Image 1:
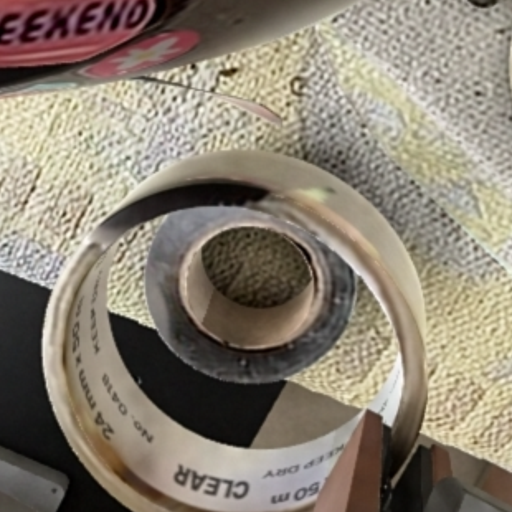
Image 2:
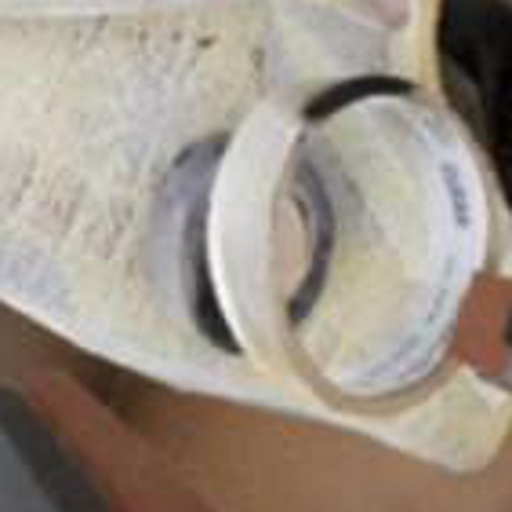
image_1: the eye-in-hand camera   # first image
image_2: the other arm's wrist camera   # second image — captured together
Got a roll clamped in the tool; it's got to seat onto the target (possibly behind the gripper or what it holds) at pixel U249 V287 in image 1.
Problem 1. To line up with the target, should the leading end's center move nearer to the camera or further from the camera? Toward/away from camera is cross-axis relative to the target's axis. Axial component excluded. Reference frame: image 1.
further
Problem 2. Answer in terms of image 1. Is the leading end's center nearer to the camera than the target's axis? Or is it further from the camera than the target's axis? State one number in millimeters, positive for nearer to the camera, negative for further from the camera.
13
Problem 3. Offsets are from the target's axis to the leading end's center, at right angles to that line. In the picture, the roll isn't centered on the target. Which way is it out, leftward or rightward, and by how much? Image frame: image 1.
Rightward, 2 mm
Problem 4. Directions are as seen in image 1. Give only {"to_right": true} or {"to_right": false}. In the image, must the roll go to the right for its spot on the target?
{"to_right": false}
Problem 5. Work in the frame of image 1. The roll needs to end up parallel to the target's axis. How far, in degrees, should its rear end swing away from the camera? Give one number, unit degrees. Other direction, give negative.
5
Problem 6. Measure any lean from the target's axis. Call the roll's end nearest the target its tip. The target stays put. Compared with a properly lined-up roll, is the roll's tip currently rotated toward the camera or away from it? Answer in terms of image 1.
The tip is rotated 5° away from the camera.
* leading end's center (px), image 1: [252, 311]
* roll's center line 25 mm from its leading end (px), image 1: [233, 361]
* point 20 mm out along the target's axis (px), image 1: [242, 325]
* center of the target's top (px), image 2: [262, 249]
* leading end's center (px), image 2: [336, 233]
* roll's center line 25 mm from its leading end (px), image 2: [390, 245]
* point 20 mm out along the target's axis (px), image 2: [300, 265]
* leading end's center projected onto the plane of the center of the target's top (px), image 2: [273, 212]
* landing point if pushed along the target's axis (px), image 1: [262, 253]
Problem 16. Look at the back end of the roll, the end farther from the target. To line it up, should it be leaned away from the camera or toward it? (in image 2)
Away
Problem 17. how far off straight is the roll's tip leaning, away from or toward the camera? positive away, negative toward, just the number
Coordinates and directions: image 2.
+6°
